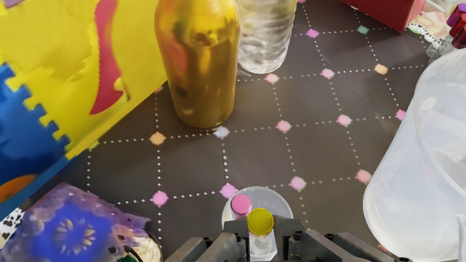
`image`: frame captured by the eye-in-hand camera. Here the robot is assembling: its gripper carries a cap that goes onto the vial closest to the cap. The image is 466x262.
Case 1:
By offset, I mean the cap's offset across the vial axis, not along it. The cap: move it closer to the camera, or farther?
Farther
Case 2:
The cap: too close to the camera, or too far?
Too close
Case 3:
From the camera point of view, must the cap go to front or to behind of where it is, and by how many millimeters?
To behind, 6 mm
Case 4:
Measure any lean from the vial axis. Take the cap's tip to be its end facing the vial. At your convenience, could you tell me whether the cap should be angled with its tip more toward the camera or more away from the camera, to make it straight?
Toward
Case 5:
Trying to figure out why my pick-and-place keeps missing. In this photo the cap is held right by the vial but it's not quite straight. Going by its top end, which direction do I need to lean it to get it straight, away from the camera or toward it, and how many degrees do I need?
Away from the camera, 11°
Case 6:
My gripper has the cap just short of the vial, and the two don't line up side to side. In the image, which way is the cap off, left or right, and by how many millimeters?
Left, 6 mm
